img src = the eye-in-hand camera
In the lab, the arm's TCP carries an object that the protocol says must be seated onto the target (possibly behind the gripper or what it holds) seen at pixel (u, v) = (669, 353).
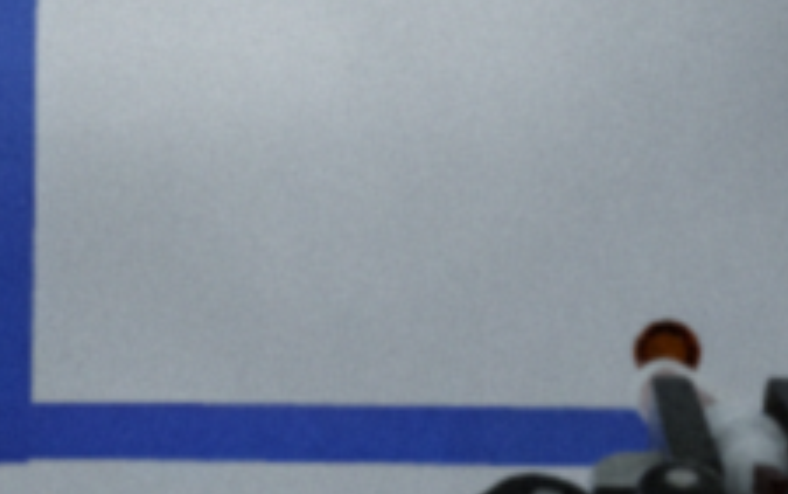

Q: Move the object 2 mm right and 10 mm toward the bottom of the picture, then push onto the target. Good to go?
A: Not yet. That move goes the wrong way. Tilt the object's rear end 2.7 degrees left, pivoting on its leading end. Move the object 2 mm right and 10 mm toward the top of the picture. Then push it straight on.
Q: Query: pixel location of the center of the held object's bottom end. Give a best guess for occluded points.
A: [664, 391]
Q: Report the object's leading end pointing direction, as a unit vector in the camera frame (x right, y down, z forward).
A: [0.01, -0.02, 1.00]
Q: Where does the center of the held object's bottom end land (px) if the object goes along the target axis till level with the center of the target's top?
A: [662, 390]
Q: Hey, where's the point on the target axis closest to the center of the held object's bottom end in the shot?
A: [671, 354]
